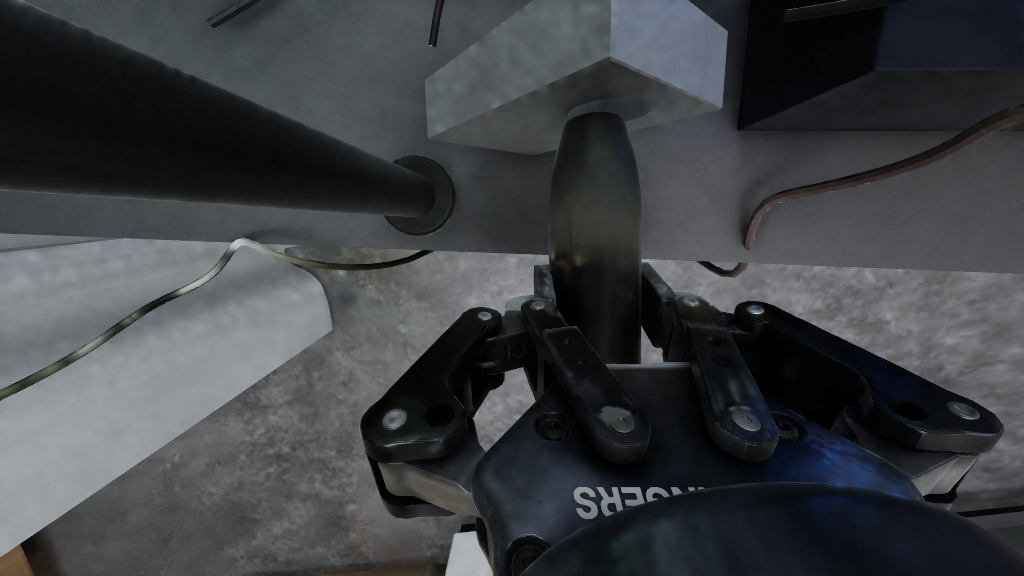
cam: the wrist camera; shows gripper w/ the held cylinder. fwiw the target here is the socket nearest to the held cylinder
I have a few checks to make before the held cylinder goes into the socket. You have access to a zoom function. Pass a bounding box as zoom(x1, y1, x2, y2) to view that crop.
zoom(400, 0, 810, 410)
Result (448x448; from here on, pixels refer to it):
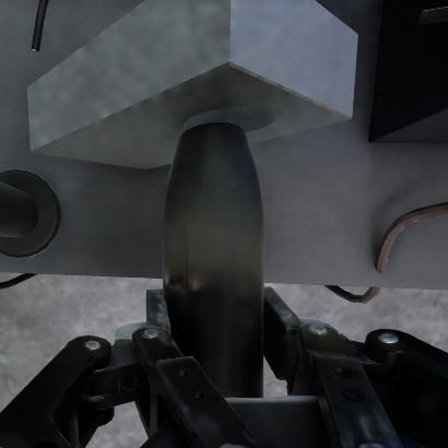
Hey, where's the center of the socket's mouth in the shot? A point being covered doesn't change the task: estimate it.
[228, 122]
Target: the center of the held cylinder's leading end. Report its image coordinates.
[211, 132]
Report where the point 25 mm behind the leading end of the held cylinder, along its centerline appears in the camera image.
[211, 198]
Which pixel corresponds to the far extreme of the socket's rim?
[227, 135]
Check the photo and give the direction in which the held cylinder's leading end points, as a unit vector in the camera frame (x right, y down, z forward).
[-0.02, -1.00, -0.07]
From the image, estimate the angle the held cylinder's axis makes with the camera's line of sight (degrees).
70
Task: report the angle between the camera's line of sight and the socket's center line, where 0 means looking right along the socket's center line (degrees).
74
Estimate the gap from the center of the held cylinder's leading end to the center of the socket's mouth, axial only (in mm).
3
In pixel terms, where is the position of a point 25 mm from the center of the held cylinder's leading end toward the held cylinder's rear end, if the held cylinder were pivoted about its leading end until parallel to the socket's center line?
[210, 199]
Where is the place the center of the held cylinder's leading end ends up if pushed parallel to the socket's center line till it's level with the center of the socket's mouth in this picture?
[211, 124]
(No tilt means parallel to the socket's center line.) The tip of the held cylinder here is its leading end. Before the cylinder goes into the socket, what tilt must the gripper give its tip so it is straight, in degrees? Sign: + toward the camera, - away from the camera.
+5°
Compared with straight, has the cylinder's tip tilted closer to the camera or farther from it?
Farther from the camera.
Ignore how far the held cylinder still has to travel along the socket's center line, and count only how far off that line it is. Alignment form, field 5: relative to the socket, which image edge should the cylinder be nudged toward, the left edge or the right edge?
Right edge
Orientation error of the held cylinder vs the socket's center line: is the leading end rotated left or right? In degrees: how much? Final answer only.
1 deg left
